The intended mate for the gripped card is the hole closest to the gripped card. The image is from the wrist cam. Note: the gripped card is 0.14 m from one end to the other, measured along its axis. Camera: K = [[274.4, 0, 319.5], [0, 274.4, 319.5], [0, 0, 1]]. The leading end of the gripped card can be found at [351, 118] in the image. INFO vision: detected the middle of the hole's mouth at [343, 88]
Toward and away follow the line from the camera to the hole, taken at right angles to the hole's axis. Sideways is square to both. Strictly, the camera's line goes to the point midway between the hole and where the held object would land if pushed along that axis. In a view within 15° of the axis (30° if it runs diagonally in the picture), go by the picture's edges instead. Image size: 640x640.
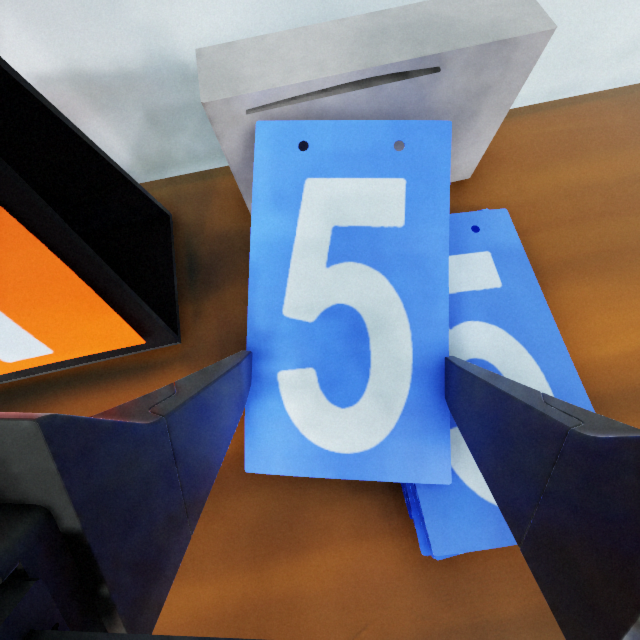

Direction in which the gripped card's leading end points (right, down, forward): [0.02, -1.00, 0.05]

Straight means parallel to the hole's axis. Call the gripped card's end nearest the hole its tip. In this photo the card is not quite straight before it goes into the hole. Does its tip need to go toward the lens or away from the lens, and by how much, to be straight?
Away from the lens, 9°

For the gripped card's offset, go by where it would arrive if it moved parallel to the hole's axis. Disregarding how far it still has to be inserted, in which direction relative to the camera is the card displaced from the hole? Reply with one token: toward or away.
away

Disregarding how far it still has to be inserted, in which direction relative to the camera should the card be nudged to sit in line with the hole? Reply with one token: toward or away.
toward

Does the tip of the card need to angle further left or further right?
Further left
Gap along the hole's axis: 12.9 mm
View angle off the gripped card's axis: 51 deg
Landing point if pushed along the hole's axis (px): [343, 96]
